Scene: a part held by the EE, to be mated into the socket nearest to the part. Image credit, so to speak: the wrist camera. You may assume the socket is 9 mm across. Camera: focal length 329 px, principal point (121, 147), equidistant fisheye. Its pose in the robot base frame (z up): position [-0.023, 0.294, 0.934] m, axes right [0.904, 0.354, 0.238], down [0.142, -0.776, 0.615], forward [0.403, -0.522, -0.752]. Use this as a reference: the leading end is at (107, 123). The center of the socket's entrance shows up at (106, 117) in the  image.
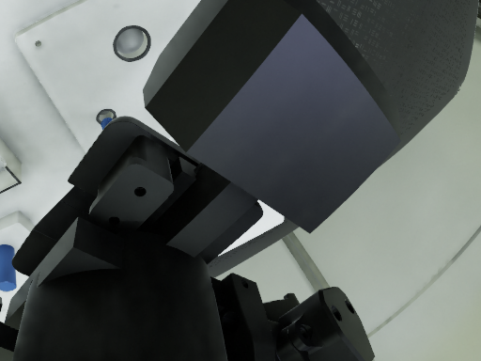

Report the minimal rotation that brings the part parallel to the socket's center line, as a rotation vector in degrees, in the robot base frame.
[-2, -6, 0]
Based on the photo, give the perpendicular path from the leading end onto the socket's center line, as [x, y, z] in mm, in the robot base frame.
[3.9, -4.2, 0.0]
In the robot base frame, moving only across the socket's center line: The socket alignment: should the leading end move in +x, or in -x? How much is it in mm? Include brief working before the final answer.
Move right ≈ 0.6 mm, along [0.80, 0.60, 0.00]
Move away from the camera ≈ 5.7 mm, along [0.60, -0.80, 0.00]
x: 0.6 × 0.8 + 5.7 × 0.6 = 3.9 mm
Final answer: +x, 3.9 mm
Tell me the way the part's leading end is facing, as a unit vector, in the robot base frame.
[-0.11, 0.04, -0.99]
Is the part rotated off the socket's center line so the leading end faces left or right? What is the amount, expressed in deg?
Unclear from this view: probably between 25° left and 7° right. I'd look again from closer, or from another side.
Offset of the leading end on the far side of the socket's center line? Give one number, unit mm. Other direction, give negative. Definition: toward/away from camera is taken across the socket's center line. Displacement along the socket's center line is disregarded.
-5.7
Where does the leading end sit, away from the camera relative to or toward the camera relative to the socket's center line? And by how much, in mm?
Toward, 5.7 mm
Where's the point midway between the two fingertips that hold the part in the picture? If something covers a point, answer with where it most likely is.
(122, 145)
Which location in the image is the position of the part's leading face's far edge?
(109, 128)
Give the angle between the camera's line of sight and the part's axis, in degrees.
42°
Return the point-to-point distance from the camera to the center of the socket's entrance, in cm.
20.4 cm
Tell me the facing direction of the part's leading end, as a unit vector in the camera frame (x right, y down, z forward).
[-0.32, -0.66, 0.68]
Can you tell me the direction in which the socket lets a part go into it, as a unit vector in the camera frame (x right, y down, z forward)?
[-0.24, -0.61, 0.75]
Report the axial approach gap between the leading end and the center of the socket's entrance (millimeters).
13.8 mm
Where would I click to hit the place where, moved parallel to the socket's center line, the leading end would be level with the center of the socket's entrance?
(102, 110)
